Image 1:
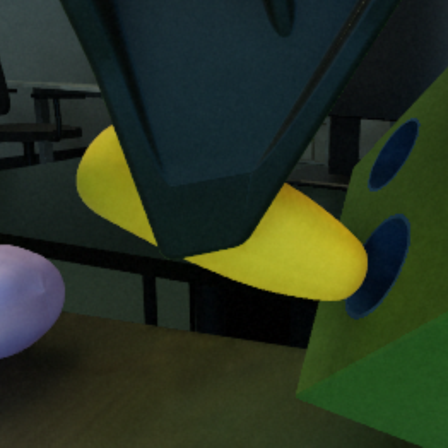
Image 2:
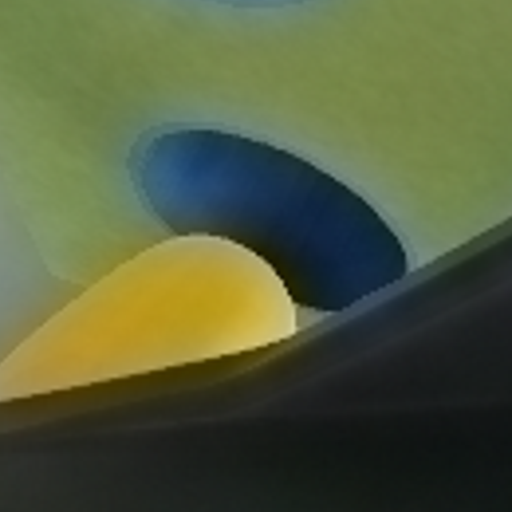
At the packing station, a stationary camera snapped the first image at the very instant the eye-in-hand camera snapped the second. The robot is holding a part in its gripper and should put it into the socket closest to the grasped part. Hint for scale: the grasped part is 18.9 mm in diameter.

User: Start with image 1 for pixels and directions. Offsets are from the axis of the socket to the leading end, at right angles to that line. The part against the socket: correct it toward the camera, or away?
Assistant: away
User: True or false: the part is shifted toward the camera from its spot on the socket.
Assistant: True
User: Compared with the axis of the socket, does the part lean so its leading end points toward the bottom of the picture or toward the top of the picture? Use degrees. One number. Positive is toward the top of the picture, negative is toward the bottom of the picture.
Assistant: 2
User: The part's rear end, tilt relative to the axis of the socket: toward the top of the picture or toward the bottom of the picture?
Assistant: down
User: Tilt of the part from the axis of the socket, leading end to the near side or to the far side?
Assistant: near side
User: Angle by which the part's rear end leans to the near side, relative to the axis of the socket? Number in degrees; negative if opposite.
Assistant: -7
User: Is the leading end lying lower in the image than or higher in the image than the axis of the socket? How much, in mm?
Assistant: lower, 3 mm
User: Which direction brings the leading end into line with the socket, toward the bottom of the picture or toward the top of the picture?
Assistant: up
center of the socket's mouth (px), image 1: (375, 264)
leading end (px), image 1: (362, 278)
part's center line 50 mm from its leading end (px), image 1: (93, 152)
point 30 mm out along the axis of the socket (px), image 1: (231, 187)
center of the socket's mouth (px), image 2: (271, 226)
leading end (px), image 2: (248, 263)
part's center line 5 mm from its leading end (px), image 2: (208, 318)
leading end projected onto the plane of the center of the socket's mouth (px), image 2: (258, 246)
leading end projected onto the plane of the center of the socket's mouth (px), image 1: (369, 281)
